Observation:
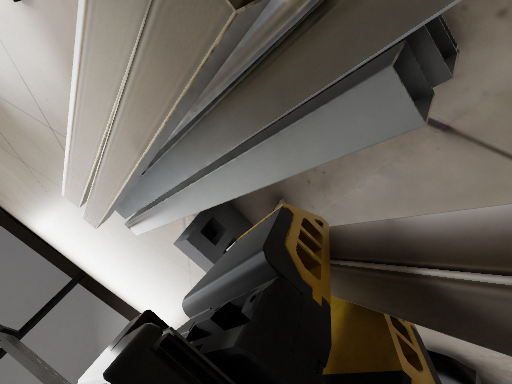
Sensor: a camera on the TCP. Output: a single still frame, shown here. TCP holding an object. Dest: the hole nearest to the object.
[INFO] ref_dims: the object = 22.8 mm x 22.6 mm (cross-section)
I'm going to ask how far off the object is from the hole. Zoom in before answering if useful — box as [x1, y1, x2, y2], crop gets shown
[170, 190, 270, 290]
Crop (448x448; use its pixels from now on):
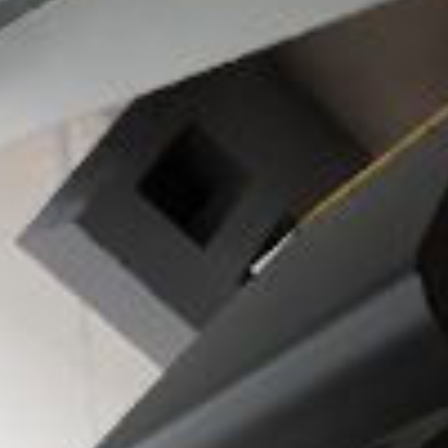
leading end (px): (308, 273)
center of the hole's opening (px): (294, 274)
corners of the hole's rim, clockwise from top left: (286, 209), (348, 268), (302, 341), (237, 281)
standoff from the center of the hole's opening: 8.3 mm
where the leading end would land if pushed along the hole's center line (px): (293, 275)

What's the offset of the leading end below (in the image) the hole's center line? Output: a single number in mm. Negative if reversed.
0.3

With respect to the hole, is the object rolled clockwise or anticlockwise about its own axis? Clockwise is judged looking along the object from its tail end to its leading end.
clockwise

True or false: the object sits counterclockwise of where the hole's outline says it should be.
False.

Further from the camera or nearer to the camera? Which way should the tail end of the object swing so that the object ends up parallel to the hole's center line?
further
